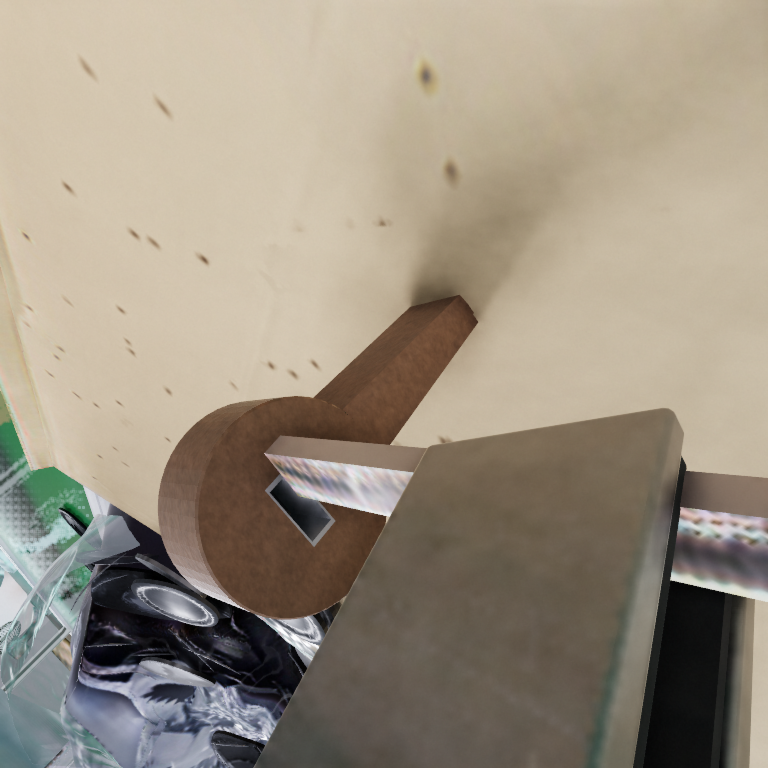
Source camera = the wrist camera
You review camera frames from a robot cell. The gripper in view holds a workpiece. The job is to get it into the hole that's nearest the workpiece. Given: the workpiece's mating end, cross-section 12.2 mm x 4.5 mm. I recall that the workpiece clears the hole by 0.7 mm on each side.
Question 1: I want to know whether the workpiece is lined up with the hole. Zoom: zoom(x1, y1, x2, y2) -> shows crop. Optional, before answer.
zoom(190, 320, 460, 590)
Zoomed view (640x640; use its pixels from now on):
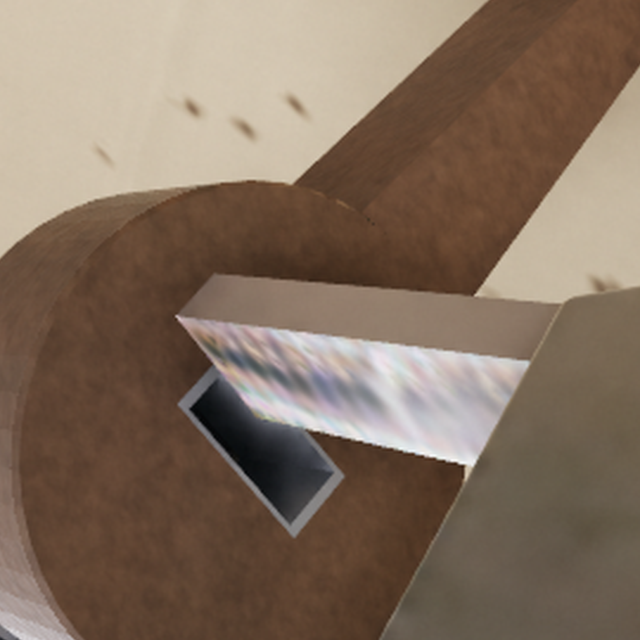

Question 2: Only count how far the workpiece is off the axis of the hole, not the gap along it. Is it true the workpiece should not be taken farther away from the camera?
No

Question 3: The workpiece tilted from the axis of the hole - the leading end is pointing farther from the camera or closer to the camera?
closer

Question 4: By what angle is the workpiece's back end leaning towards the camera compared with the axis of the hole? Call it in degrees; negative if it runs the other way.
-2.8
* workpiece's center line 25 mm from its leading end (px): (425, 379)
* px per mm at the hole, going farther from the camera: 10.6

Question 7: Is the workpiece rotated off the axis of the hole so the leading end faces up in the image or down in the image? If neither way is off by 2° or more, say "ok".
up

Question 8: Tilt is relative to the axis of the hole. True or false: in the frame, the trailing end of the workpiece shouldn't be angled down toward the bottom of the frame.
True
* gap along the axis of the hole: 2.5 mm
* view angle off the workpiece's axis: 32.2°

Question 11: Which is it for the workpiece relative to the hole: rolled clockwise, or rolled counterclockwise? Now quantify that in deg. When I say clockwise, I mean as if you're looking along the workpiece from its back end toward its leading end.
counterclockwise, 2.4°

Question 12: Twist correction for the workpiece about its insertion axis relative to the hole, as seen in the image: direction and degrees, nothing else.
clockwise 2.4°
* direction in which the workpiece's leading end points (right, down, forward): [-0.63, 0.00, 0.78]
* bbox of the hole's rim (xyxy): [188, 355, 334, 525]
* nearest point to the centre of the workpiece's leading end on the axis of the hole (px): (279, 443)

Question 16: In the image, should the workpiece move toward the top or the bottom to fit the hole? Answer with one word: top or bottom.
bottom

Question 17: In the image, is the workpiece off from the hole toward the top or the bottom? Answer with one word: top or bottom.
top
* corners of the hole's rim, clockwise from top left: (236, 355), (334, 471), (290, 525), (188, 409)
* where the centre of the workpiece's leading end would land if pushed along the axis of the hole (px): (214, 345)
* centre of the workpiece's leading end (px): (230, 345)
